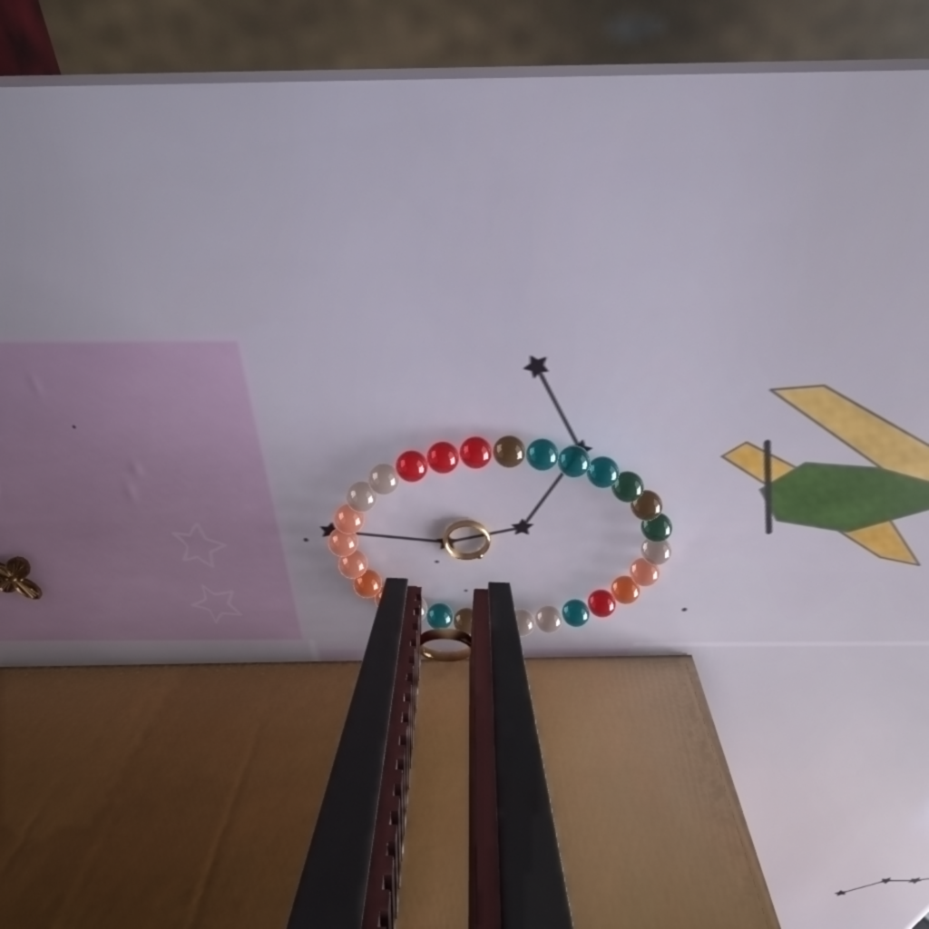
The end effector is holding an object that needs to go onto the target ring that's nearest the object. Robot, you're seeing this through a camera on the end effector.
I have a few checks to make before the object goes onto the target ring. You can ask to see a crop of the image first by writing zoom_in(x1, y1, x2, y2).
zoom_in(330, 480, 540, 690)
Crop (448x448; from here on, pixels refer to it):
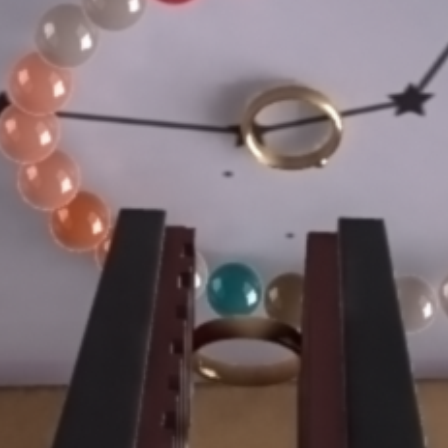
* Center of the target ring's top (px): [294, 136]
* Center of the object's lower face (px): [243, 341]
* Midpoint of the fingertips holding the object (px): [248, 321]
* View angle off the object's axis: 65 deg
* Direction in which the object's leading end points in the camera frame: [0.02, -0.75, 0.66]
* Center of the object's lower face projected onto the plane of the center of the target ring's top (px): [250, 135]
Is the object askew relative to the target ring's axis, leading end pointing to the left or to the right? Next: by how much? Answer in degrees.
1 deg right
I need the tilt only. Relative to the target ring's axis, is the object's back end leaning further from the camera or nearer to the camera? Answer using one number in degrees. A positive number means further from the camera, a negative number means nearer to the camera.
16
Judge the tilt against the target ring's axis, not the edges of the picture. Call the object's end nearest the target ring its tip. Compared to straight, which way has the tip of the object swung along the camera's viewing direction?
Toward the camera
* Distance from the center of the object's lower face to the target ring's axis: 5 mm
